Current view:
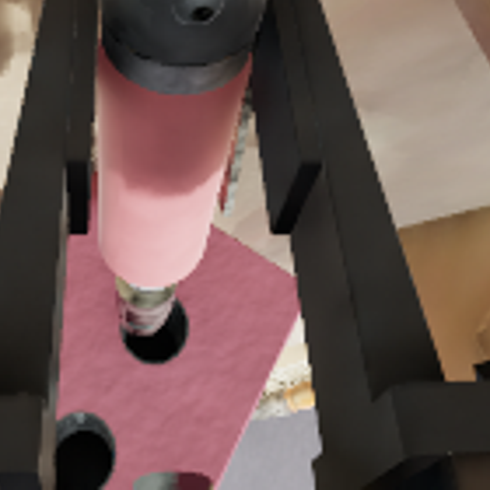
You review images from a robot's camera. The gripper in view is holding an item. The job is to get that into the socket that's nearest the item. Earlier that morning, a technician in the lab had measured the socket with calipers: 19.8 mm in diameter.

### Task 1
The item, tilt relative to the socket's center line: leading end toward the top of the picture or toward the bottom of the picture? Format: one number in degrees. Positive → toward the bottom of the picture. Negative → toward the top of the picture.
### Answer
7
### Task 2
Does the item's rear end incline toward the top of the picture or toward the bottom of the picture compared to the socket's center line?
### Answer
up
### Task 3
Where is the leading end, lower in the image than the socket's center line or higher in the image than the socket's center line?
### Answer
higher
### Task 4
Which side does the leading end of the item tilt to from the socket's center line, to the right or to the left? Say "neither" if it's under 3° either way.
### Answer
neither
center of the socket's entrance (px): (154, 326)
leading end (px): (142, 310)
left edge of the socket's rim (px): (122, 326)
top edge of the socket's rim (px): (155, 292)
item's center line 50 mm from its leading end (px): (152, 233)
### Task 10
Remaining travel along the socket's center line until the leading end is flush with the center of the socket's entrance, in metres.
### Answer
Can't tell exactly when looking along the axis: roughly 0.0000 to 0.0260 m. A side view would help.
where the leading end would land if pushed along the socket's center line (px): (141, 318)
